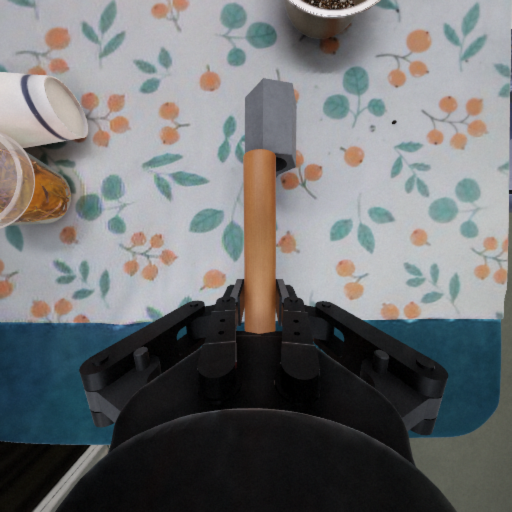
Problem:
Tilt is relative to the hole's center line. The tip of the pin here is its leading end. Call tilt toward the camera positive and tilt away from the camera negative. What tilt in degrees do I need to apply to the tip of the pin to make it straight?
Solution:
-5.2°
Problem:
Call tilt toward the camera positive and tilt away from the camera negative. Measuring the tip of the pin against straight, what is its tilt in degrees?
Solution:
+5.2°
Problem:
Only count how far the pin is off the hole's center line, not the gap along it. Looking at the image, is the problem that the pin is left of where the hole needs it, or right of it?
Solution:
It's left of it.
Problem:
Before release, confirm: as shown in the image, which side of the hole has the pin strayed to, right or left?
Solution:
Left
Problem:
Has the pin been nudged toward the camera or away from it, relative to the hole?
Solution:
Toward it
